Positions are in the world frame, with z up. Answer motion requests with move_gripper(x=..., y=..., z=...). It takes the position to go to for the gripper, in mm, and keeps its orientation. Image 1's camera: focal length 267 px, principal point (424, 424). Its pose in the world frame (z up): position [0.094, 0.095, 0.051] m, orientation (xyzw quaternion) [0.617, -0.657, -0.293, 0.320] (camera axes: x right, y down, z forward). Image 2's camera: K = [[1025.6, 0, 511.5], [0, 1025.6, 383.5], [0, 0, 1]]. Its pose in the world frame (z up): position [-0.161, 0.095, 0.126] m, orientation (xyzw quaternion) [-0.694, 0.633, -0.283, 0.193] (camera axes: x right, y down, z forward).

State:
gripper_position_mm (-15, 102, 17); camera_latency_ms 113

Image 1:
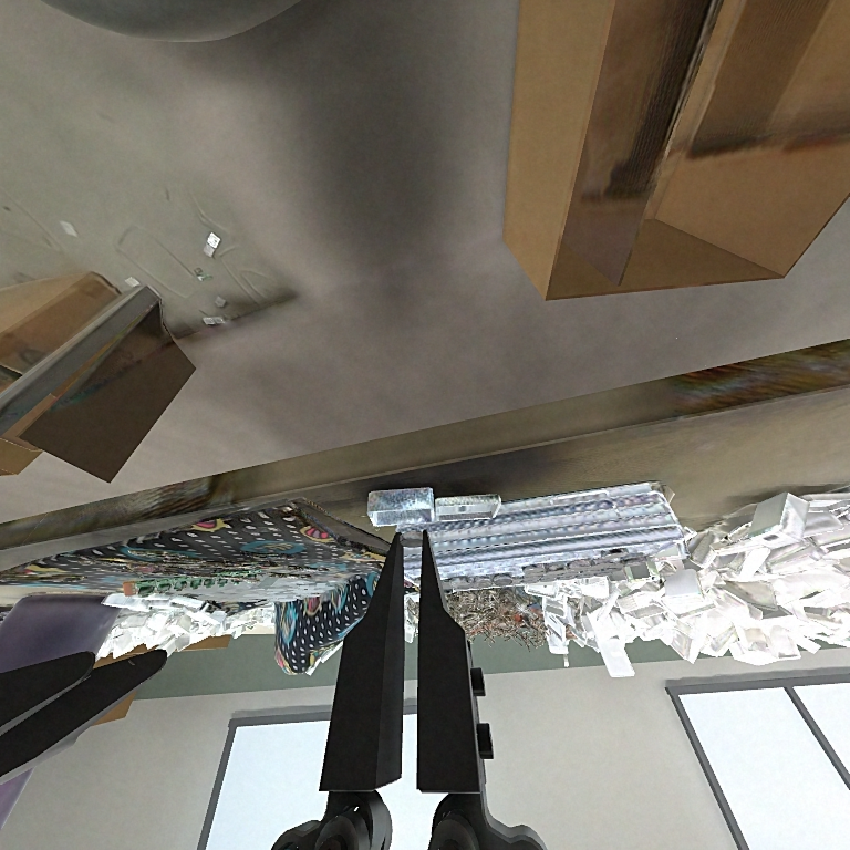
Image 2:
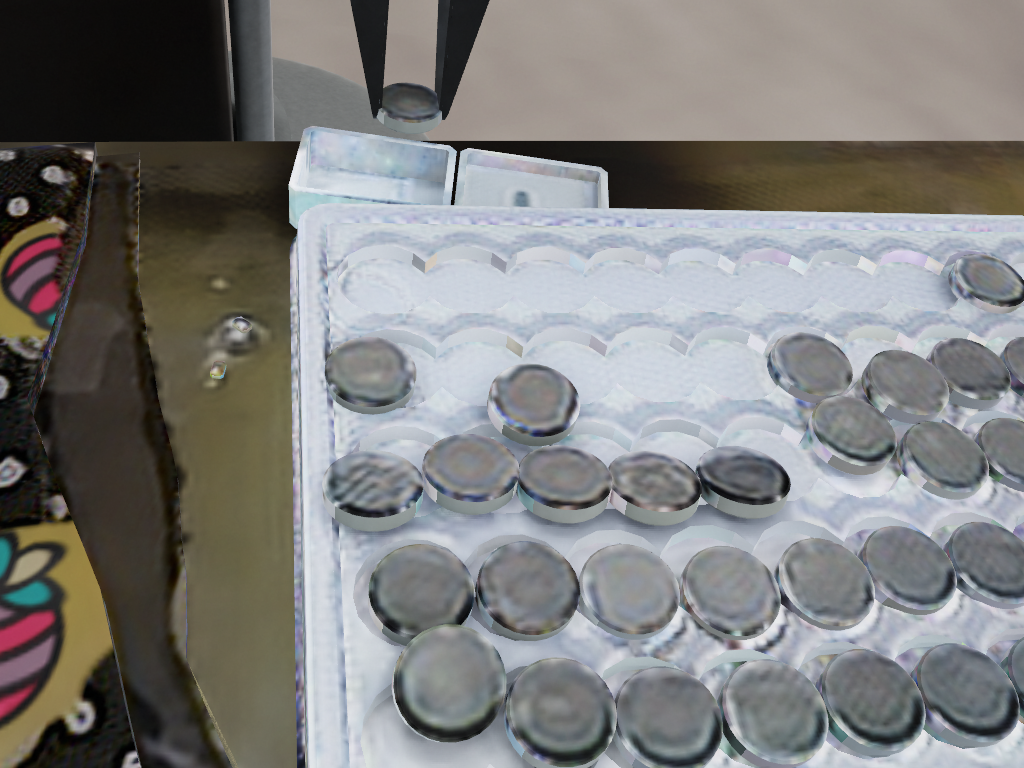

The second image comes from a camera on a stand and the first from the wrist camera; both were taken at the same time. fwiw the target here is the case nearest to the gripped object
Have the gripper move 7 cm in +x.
move_gripper(x=55, y=102, z=17)
